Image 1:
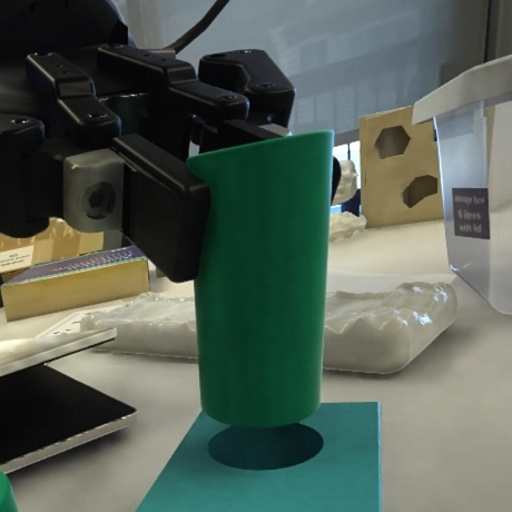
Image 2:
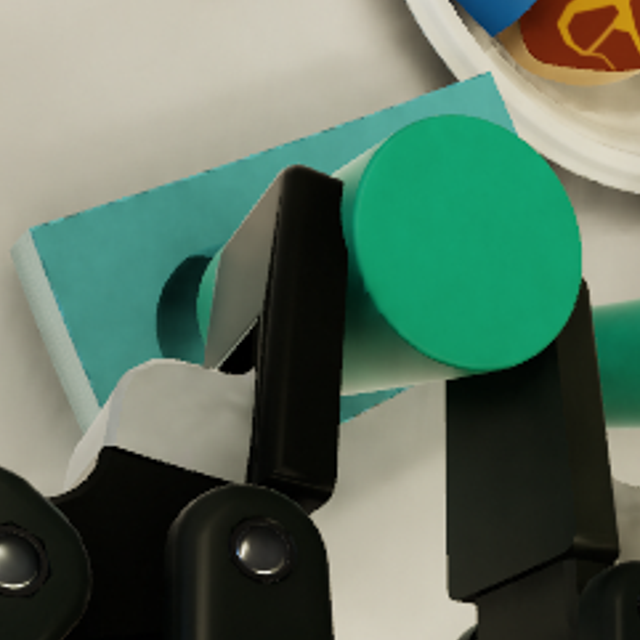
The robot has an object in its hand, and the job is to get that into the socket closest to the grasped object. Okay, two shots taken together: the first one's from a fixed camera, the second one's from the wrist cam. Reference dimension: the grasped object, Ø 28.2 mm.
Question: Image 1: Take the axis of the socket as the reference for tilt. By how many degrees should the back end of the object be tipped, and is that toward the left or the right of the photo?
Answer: 4°, toward the left.

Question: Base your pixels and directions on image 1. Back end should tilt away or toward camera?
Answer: away

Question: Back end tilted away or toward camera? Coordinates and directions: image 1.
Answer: toward

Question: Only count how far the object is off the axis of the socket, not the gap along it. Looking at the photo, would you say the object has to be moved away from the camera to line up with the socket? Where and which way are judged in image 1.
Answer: Yes
